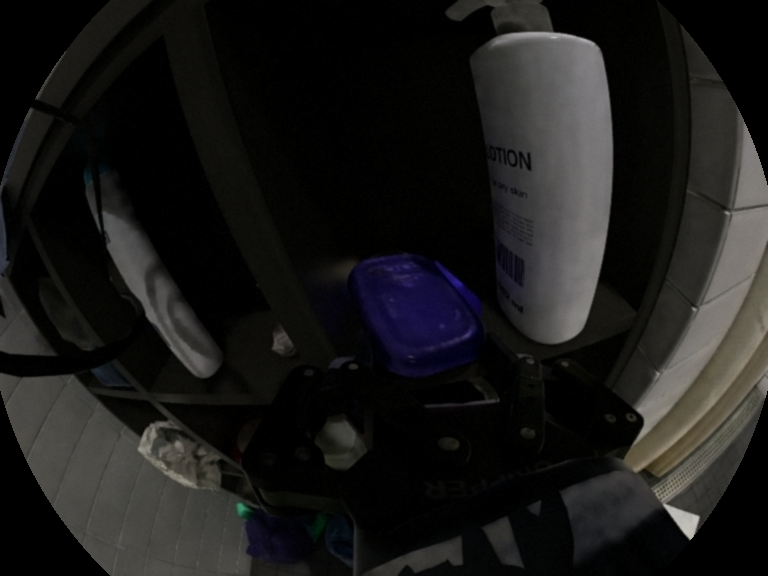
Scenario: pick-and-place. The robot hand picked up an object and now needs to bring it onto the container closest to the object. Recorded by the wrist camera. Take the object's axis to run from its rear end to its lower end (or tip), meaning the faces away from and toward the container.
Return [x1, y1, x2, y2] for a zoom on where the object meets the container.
[280, 230, 580, 530]
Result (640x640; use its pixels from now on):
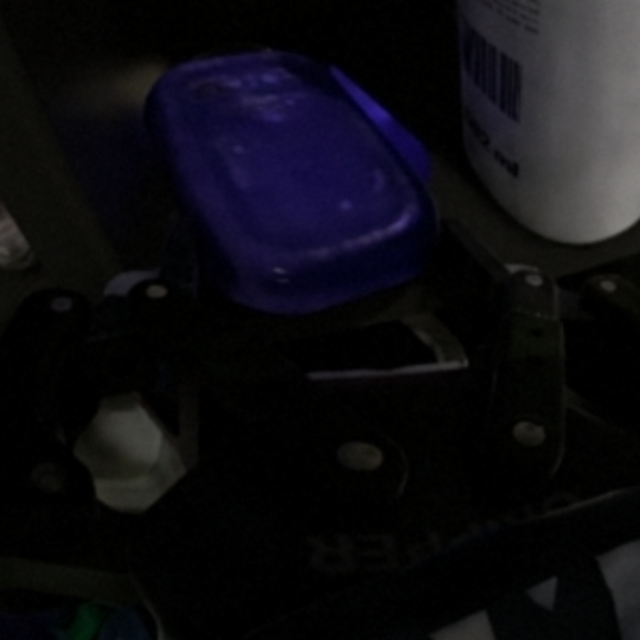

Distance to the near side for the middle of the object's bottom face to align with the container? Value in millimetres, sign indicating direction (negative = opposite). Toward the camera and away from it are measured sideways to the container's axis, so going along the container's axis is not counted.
-31.8

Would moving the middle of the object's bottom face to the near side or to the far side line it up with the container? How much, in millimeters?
far side, 31.8 mm

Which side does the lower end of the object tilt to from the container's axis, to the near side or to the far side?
far side

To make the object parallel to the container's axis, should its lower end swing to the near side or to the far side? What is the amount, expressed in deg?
near side, 4 deg
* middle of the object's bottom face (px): (279, 163)
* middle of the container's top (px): (291, 136)
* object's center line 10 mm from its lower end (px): (282, 138)
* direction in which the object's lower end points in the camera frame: [-0.03, 0.79, 0.61]
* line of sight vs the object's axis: 49 deg
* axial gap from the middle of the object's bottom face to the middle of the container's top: 14.5 mm
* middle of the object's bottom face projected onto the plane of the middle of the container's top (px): (287, 196)
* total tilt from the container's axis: 16 deg
